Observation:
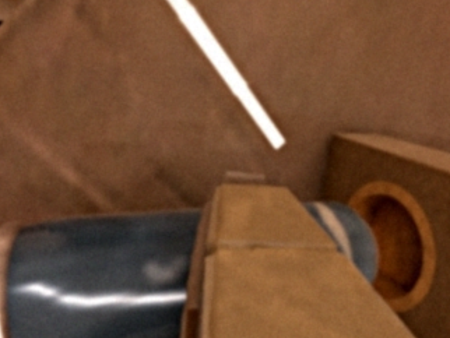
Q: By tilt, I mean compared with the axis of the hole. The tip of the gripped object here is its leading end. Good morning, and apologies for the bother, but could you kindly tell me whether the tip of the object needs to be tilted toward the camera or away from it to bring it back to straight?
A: Toward
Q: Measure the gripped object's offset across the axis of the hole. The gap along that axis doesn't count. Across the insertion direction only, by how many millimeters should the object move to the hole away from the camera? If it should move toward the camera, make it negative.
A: -7.0 mm
